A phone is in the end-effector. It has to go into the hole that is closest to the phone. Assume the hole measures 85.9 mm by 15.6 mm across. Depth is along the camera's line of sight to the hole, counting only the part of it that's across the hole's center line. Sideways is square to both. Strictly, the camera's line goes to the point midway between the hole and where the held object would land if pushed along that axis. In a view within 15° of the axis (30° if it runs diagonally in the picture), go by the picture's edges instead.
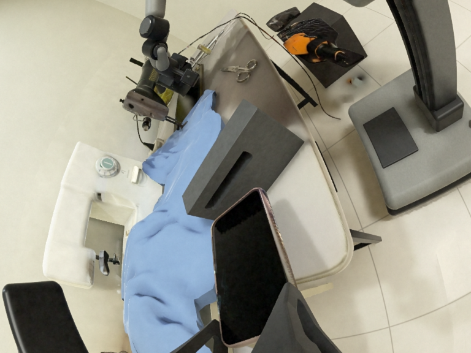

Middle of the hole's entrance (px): x=227, y=183
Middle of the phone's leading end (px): x=235, y=206
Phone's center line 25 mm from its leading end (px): x=238, y=221
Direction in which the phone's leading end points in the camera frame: [-0.12, -0.54, 0.83]
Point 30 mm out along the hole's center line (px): x=237, y=200
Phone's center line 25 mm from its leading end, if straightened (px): x=244, y=221
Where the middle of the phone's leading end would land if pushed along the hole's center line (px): x=231, y=197
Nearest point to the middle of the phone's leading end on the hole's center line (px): x=232, y=191

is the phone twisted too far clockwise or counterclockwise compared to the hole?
clockwise

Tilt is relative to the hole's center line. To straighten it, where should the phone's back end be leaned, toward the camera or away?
It should be leaned away from the camera.

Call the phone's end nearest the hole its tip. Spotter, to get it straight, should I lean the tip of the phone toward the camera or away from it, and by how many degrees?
Toward the camera, 9°

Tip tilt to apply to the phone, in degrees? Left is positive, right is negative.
+12°

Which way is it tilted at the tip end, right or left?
right

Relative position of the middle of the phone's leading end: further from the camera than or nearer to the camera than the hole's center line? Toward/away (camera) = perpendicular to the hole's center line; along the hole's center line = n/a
Further

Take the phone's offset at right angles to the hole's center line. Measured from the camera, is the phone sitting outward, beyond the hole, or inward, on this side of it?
Outward
